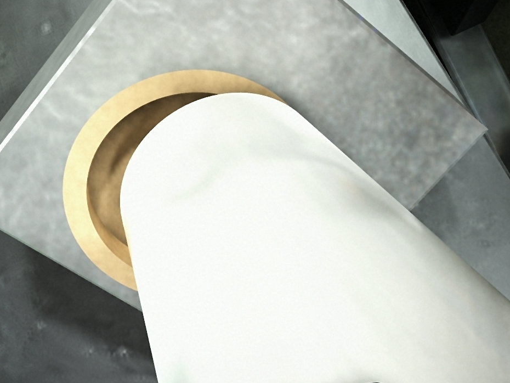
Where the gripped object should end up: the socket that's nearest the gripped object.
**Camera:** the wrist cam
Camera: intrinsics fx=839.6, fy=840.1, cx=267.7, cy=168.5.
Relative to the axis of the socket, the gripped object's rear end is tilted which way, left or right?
right
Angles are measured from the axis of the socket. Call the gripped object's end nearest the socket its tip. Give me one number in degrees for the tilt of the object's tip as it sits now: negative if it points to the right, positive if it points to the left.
+10°
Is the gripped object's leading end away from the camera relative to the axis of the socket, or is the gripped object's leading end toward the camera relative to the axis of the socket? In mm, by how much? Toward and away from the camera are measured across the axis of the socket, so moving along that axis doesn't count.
toward, 3.6 mm
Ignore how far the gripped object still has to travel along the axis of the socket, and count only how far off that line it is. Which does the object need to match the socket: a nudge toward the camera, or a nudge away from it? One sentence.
It needs a nudge away from the camera.
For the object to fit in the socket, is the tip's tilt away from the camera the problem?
No
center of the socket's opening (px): (194, 192)
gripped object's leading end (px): (223, 185)
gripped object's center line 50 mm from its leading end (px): (278, 280)
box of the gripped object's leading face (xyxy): [119, 90, 318, 270]
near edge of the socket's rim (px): (172, 94)
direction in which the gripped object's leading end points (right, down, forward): [-0.34, -0.48, 0.81]
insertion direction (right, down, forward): [-0.16, -0.43, 0.89]
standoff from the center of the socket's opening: 6.9 mm
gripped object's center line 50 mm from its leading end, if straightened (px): (245, 272)
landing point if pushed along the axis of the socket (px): (220, 176)
